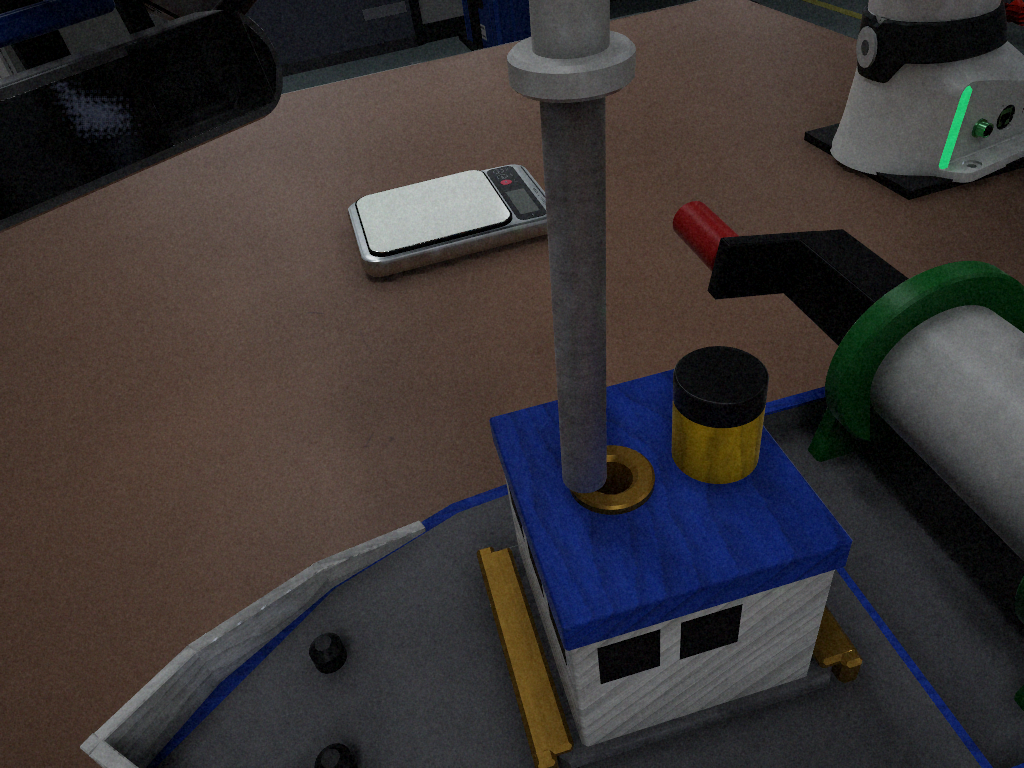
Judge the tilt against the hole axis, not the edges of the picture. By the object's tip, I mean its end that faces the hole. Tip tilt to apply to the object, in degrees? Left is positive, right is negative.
-2°
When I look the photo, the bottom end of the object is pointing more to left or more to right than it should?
left
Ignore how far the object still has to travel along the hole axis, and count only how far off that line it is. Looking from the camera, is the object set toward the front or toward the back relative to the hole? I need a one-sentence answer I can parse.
It is set toward the front.
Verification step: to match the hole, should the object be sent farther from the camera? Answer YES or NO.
YES
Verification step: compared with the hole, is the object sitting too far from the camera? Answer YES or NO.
NO
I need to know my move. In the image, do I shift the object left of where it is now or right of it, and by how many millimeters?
Right of it, 5.1 mm
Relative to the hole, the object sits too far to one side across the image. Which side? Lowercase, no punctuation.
left
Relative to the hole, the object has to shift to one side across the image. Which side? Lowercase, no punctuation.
right
